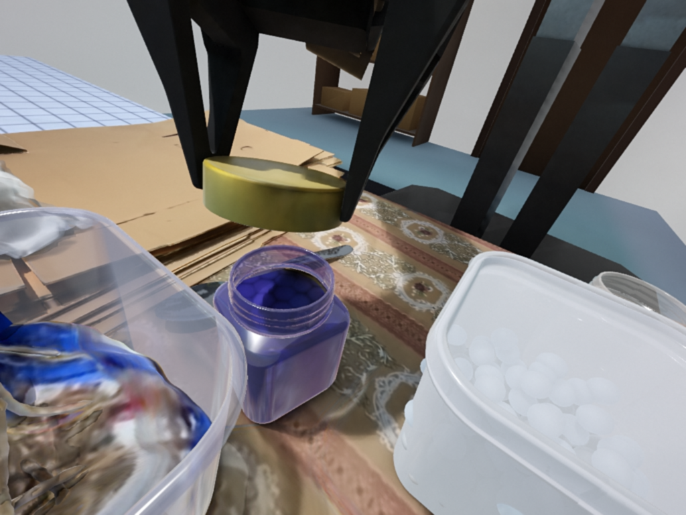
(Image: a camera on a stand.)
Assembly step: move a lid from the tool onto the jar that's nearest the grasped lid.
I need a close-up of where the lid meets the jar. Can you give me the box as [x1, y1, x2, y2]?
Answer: [190, 150, 410, 370]
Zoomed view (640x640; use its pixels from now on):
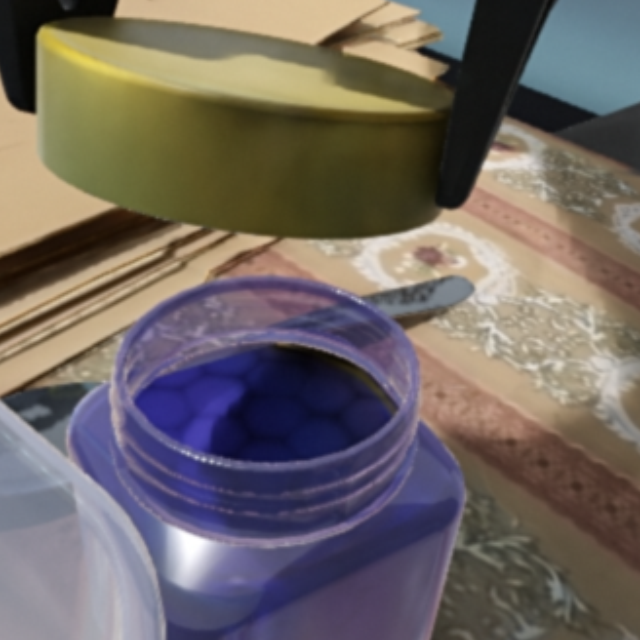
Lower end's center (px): (253, 168)
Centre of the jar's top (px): (273, 358)
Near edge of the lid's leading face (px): (251, 235)
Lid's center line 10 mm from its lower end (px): (261, 99)
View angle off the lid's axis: 74.3 deg
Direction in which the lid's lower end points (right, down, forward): [-0.20, 0.90, 0.39]
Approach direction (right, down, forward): [-0.16, 0.80, 0.58]
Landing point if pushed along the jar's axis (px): (249, 358)
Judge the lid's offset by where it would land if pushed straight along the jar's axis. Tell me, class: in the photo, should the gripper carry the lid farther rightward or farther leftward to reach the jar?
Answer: It should carry it farther rightward.
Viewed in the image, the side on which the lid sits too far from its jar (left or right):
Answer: Left
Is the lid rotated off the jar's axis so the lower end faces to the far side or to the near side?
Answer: Near side
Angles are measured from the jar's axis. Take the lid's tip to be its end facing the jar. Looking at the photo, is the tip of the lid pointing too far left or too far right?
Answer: It's pointing too far left.
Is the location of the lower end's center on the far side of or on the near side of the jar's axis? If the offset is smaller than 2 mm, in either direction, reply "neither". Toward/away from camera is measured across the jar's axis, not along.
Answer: neither
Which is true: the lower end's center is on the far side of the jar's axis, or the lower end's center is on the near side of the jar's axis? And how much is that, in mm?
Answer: 0.3 mm to the near side
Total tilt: 12.4 deg
